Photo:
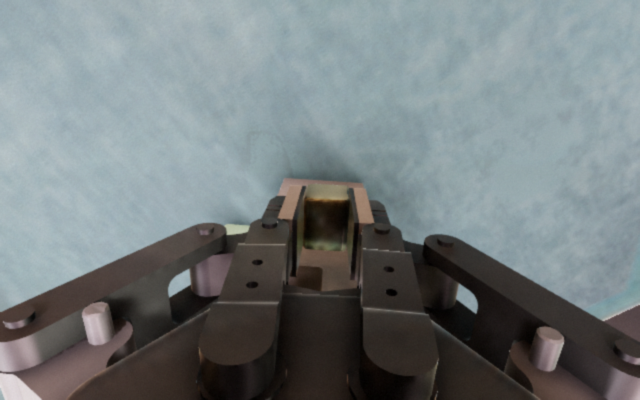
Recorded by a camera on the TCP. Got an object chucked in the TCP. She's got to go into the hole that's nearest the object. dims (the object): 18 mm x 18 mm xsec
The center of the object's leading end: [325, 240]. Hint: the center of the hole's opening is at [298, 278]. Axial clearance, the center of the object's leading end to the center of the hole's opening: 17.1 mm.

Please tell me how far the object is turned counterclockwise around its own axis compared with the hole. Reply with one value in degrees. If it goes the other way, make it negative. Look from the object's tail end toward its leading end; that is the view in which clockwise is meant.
-1
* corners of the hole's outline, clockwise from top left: [277, 264], [322, 267], [321, 294], [270, 290]
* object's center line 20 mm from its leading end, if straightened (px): [328, 197]
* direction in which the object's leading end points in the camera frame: [-0.04, 0.92, 0.38]
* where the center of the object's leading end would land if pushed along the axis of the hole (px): [322, 274]
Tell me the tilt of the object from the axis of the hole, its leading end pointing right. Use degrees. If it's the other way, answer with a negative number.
1
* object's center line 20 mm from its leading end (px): [327, 197]
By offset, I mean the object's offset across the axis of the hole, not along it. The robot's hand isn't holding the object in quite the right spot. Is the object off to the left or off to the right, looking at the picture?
It's off to the right.
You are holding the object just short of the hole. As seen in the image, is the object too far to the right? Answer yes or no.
Yes
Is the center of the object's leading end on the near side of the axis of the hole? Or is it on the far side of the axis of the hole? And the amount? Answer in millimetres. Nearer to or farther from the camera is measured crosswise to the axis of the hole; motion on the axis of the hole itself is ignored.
far side, 3.8 mm
